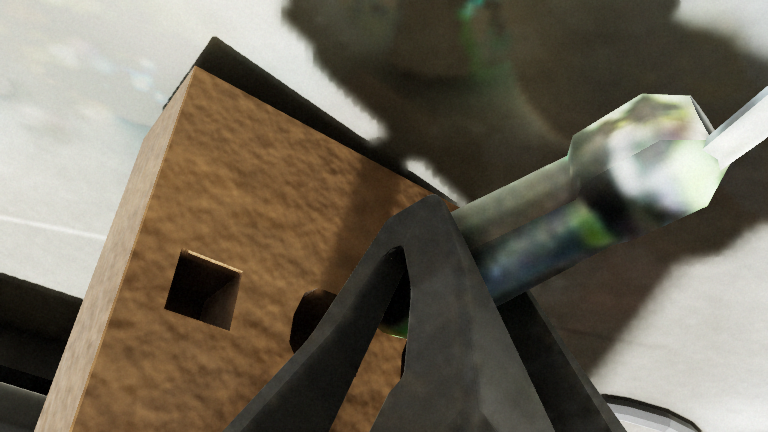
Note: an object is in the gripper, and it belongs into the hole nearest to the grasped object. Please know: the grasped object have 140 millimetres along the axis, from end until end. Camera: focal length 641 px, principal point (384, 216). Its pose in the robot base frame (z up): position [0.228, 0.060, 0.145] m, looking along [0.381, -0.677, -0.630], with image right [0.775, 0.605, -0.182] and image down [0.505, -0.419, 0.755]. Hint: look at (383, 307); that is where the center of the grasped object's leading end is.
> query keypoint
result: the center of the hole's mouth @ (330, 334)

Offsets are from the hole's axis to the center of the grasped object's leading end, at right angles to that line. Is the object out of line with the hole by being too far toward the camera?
No

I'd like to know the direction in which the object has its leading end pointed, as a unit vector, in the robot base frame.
[-0.09, -0.98, 0.15]

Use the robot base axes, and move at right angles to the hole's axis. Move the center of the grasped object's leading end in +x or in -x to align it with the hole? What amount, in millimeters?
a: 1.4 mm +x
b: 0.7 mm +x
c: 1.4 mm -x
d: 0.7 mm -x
c

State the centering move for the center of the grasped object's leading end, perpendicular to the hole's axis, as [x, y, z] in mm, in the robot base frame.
[-1.4, 0.0, 1.0]

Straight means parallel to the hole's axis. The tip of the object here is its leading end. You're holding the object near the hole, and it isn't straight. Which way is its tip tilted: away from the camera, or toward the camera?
toward

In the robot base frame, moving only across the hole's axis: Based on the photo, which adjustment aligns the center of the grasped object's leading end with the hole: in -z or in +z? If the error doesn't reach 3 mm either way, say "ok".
ok

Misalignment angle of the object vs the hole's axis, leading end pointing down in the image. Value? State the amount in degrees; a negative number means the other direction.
1

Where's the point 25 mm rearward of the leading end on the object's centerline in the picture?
(466, 259)

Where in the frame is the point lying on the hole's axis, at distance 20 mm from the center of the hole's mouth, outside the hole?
(378, 308)

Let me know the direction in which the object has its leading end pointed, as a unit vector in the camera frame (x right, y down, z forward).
[-0.69, 0.48, 0.54]

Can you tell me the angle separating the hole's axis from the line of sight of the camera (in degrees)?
38°

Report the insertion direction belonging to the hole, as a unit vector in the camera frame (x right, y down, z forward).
[-0.61, 0.42, 0.68]

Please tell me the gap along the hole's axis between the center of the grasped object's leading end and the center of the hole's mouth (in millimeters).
20.0 mm

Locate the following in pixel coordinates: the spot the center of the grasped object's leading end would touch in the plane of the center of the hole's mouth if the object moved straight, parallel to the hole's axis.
(335, 333)

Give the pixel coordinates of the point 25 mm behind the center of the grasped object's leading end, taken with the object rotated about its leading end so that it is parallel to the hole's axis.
(458, 267)

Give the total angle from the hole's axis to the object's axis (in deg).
10°
